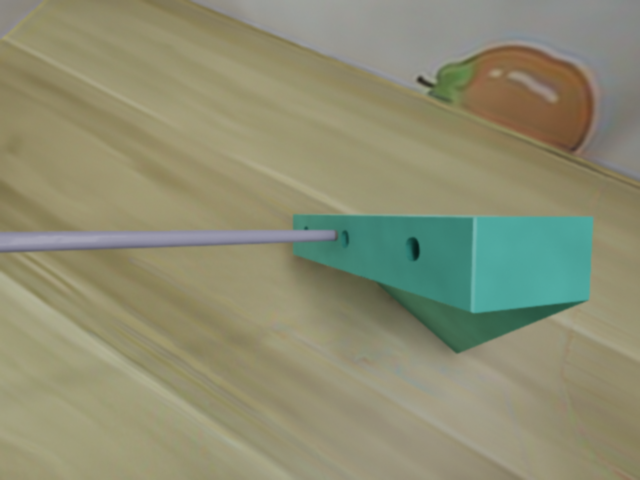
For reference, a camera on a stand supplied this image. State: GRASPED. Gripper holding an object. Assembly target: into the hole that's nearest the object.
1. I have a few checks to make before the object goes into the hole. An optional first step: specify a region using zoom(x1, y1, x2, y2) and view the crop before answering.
zoom(250, 180, 350, 280)
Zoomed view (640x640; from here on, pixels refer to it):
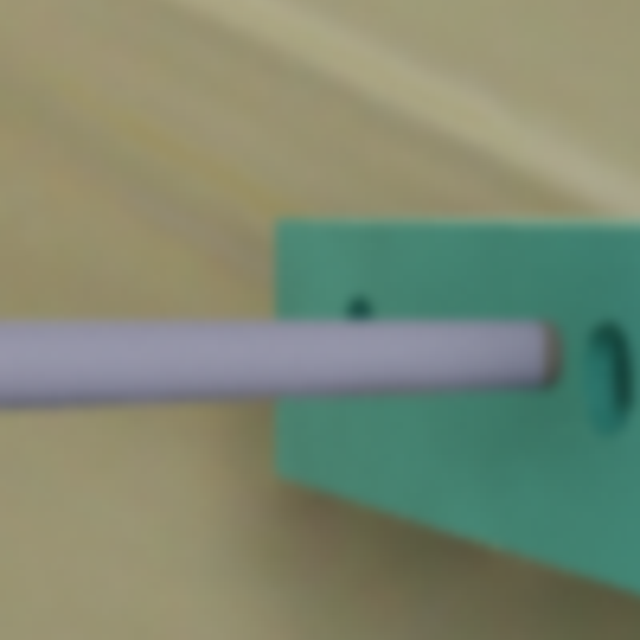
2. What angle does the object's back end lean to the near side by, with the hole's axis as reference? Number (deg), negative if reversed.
0
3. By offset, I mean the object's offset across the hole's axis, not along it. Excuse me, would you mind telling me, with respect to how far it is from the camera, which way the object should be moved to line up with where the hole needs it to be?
Nearer the camera
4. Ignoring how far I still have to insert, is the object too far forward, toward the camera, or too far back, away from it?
It's too far back.
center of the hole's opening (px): (607, 379)
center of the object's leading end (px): (551, 354)
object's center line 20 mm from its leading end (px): (216, 361)
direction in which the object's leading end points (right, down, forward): [0.93, -0.02, 0.37]
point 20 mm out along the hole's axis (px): (270, 387)
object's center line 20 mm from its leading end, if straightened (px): (216, 361)
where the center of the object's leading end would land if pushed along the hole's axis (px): (587, 353)
